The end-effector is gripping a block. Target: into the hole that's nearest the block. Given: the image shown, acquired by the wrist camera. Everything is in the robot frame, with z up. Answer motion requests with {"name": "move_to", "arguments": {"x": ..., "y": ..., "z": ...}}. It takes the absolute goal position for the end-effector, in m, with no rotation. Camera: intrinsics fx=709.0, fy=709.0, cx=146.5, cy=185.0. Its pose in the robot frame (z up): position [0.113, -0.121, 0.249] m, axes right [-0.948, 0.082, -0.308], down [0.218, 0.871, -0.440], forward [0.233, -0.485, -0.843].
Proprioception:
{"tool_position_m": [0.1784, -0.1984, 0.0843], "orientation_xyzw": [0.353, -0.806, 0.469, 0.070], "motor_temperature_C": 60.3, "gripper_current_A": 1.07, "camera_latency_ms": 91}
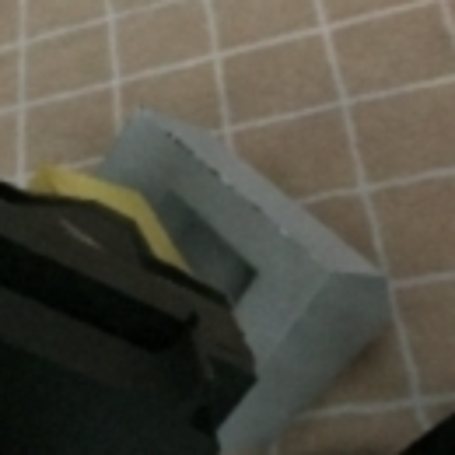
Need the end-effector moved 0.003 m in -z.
{"name": "move_to", "arguments": {"x": 0.1784, "y": -0.1984, "z": 0.0813}}
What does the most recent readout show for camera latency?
91 ms
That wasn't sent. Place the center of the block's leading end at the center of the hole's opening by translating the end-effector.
{"name": "move_to", "arguments": {"x": 0.1680, "y": -0.1985, "z": 0.0741}}
